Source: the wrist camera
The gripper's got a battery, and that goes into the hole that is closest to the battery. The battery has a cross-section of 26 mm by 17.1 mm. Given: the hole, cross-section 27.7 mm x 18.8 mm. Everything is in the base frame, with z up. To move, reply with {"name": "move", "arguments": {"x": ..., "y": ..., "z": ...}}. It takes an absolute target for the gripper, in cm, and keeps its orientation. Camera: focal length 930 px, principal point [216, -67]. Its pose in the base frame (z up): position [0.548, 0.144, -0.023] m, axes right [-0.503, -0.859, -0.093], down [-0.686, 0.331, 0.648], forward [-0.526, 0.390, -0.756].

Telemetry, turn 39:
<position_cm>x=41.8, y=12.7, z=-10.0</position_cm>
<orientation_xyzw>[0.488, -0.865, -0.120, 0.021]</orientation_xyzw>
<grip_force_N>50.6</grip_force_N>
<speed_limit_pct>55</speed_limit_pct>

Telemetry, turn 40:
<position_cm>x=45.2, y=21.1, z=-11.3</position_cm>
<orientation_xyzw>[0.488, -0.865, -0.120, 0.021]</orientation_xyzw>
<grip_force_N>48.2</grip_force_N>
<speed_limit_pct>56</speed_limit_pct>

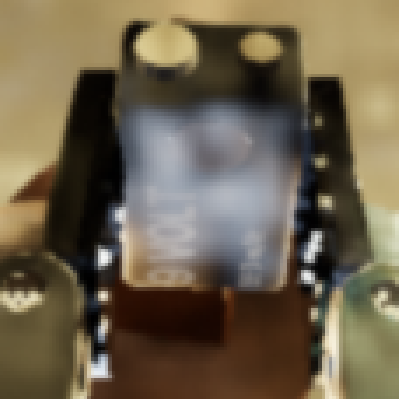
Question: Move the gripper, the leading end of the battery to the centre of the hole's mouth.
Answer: {"name": "move", "arguments": {"x": 45.0, "y": 22.2, "z": -11.0}}

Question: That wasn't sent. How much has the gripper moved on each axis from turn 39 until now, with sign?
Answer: x=3.4, y=8.4, z=-1.3

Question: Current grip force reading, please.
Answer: 48.2 N
